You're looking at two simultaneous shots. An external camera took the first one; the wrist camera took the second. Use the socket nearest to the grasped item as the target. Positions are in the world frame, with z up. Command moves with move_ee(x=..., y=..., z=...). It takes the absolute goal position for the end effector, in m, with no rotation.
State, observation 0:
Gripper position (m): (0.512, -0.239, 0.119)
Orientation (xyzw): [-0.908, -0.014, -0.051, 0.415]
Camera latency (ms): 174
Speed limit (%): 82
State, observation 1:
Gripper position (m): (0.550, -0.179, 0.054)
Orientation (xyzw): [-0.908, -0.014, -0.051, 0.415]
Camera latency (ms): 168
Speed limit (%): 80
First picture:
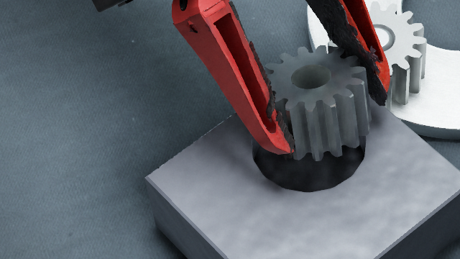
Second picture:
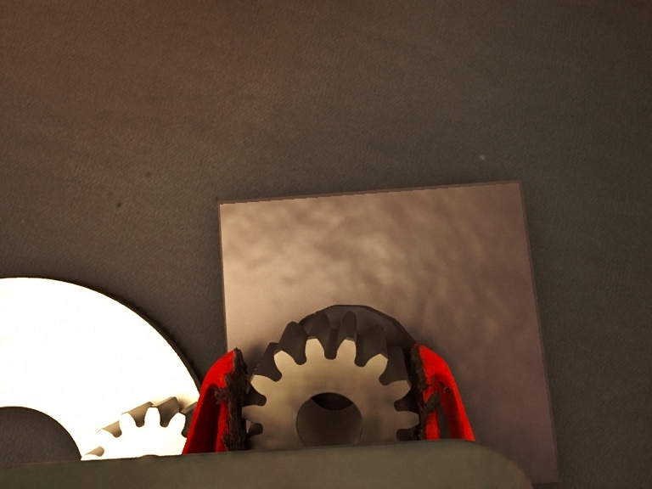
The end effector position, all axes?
(0.550, -0.179, 0.054)
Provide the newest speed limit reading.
80%
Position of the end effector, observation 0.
(0.512, -0.239, 0.119)
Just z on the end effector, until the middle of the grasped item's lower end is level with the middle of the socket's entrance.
move_ee(x=0.550, y=-0.179, z=0.046)
